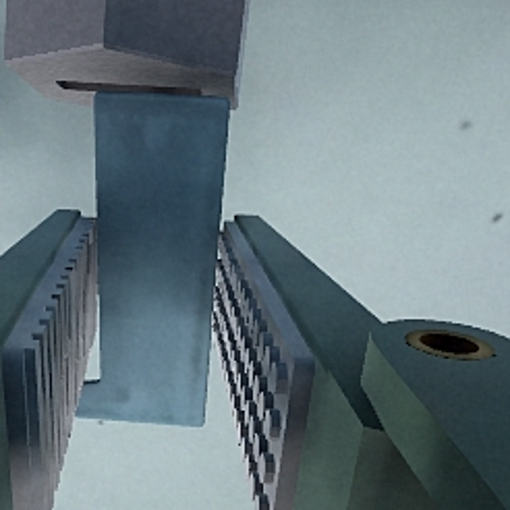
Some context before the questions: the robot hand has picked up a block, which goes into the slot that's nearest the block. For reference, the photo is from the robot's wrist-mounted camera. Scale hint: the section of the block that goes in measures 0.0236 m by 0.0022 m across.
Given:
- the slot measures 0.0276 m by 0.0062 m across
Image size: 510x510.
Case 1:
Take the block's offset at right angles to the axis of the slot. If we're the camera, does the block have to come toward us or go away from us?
away from us
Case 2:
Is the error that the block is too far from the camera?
No
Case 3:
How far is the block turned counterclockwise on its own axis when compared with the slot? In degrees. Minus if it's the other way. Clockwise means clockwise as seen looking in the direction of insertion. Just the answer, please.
-6
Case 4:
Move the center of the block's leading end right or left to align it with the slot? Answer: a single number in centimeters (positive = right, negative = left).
-0.59
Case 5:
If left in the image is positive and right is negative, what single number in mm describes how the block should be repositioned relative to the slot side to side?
+5.9 mm
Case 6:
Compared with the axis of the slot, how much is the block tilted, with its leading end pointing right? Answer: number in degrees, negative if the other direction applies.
-2
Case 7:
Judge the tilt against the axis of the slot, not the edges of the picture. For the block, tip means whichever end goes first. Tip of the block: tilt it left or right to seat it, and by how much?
Right by 2°
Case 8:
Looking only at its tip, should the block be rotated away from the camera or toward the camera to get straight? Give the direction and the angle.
Away from the camera, 18°
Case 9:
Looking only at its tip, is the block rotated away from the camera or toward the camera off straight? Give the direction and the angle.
Toward the camera, 18°
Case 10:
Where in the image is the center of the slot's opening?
[129, 89]
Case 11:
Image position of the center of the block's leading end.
[162, 92]
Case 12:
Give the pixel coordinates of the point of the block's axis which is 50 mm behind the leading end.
[143, 360]
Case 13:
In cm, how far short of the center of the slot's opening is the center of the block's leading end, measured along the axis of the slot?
0.36 cm
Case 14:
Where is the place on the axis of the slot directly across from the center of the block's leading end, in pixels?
[127, 109]
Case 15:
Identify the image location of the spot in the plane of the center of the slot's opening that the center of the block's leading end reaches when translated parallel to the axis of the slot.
[164, 68]
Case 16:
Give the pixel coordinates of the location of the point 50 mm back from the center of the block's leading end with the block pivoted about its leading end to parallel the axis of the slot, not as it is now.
[135, 385]
